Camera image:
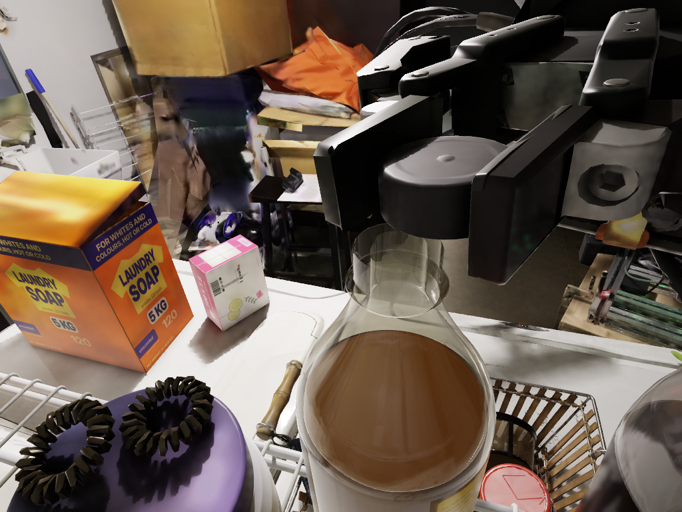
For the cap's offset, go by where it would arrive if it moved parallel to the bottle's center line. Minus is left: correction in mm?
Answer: -11.2 mm
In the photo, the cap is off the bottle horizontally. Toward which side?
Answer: The right side
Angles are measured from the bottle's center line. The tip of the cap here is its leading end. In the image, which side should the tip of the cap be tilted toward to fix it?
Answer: Left
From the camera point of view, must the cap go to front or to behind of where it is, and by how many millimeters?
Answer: To behind, 4.4 mm
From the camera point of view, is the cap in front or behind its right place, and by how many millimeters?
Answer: In front, 4.4 mm
